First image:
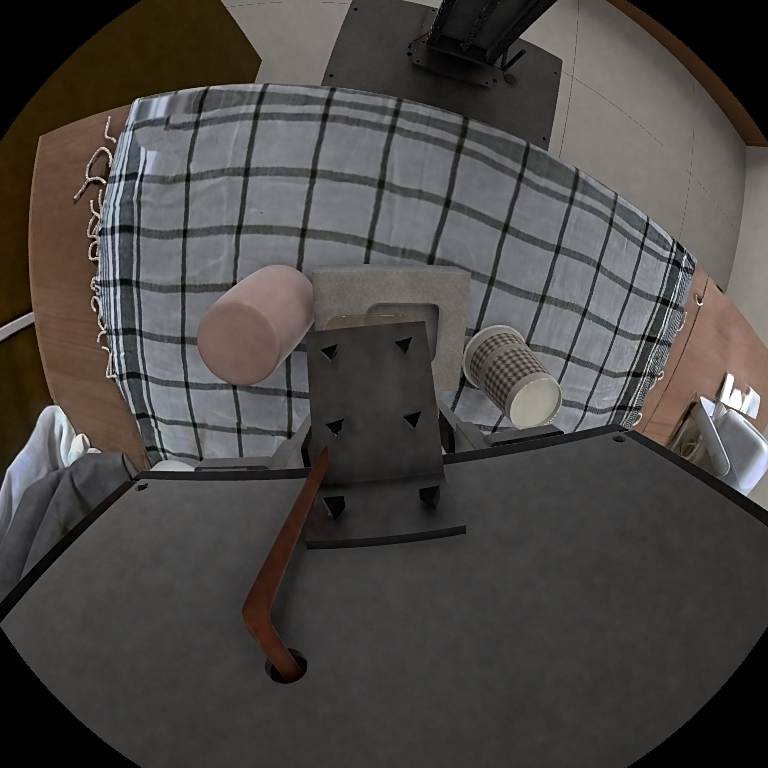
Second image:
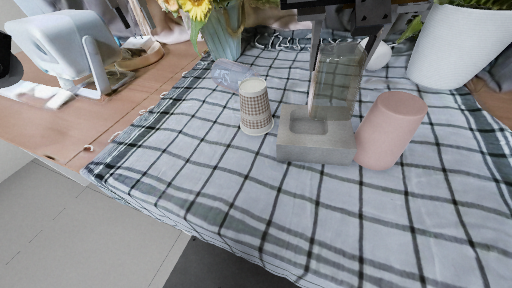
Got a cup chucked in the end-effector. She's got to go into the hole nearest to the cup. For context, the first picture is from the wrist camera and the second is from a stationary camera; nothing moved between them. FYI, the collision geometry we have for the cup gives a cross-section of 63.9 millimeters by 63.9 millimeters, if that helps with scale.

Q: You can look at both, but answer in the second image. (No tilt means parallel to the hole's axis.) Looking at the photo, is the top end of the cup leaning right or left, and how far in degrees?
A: Left, 2°
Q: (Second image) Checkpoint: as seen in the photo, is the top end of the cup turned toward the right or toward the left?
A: left
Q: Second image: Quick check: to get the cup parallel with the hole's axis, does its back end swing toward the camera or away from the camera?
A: Toward
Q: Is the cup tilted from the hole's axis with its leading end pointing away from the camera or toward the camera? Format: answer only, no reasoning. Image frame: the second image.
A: Toward
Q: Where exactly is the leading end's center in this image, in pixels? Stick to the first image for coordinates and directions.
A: (370, 355)
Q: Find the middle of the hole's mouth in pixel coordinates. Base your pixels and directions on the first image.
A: (404, 342)
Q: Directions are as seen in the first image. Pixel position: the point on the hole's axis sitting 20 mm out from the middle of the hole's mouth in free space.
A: (407, 351)
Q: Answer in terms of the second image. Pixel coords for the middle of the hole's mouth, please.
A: (308, 121)
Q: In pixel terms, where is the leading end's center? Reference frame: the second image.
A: (328, 109)
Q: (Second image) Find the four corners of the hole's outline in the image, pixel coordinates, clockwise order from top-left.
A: (290, 108), (326, 110), (328, 135), (288, 133)
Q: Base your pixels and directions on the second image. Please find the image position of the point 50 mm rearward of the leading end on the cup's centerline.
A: (334, 79)
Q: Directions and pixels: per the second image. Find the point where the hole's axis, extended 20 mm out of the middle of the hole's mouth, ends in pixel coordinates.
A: (309, 112)
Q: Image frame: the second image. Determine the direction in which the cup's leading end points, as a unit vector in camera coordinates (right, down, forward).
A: [0.09, 0.72, 0.69]
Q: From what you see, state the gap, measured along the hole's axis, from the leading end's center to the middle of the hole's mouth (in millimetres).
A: 29.1 mm
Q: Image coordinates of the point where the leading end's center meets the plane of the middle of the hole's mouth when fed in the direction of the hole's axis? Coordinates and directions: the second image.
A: (324, 122)
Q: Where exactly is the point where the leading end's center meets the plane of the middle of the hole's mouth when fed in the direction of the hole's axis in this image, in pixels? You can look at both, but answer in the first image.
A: (369, 341)
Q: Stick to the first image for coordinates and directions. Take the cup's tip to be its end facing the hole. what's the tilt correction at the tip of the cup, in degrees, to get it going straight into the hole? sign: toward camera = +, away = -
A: -5°
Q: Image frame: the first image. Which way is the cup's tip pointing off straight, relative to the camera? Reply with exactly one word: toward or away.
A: toward
